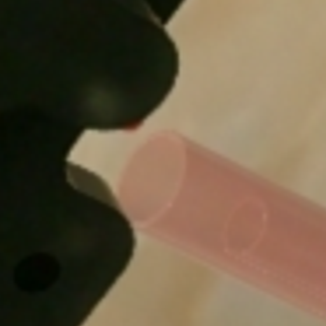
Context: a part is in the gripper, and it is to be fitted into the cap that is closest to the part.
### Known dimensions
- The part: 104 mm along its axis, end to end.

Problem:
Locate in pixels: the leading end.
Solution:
(141, 124)

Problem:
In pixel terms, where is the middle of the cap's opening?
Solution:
(149, 178)

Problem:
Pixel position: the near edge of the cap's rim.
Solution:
(173, 191)

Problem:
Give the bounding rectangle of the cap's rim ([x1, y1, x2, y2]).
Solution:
[119, 136, 181, 221]

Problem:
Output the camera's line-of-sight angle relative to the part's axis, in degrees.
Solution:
56°

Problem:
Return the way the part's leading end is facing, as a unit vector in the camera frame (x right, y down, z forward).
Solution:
[0.78, 0.39, 0.49]

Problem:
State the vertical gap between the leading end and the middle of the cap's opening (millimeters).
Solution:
5.5 mm

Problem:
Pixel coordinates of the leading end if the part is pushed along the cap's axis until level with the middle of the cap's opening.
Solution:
(176, 142)

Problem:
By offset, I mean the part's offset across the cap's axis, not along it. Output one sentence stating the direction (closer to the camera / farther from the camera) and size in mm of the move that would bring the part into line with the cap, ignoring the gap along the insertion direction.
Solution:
Move it 1.6 mm farther from the camera.

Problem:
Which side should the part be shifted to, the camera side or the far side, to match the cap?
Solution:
The far side, 1.6 mm.
